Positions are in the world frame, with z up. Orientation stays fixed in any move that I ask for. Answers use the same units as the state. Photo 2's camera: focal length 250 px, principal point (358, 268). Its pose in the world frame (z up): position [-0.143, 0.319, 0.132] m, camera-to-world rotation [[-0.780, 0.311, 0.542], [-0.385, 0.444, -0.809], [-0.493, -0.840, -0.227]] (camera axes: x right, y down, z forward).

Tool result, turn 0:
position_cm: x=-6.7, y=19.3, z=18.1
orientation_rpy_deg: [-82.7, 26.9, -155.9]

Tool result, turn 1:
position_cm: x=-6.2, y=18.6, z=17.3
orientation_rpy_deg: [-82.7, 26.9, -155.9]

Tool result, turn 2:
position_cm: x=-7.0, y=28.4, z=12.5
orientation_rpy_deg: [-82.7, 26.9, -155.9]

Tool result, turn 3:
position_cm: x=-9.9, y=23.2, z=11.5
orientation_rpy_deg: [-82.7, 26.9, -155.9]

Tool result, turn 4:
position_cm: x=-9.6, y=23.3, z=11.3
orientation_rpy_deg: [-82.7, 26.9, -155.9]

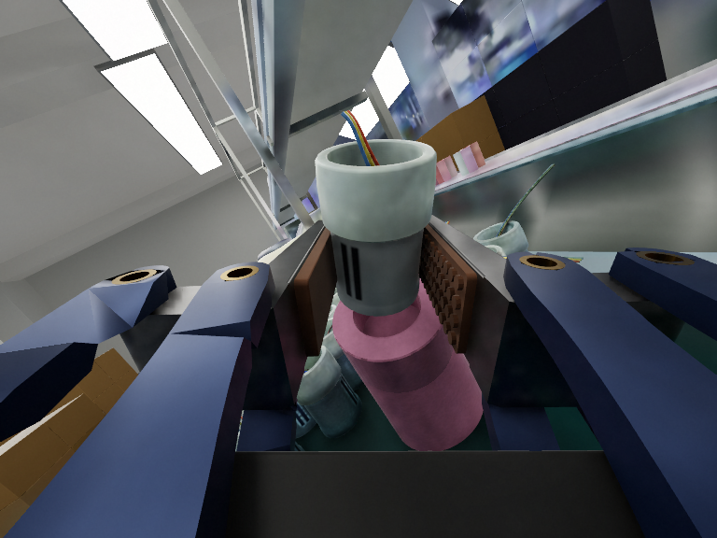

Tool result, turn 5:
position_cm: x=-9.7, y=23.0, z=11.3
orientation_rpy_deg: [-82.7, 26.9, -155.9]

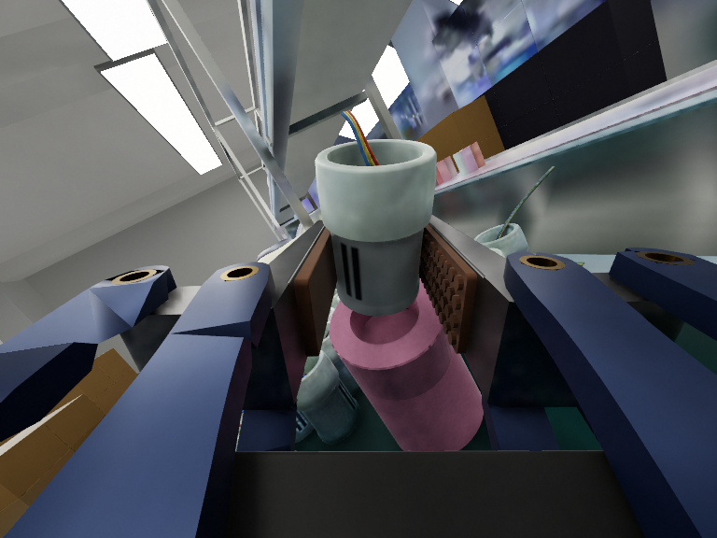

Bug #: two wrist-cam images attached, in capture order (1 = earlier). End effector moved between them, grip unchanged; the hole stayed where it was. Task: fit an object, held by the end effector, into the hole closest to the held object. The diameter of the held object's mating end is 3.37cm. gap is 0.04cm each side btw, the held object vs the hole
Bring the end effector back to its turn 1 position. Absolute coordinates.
x=-6.2, y=18.6, z=17.3

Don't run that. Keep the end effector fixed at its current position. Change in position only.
x=0.0, y=0.0, z=0.0
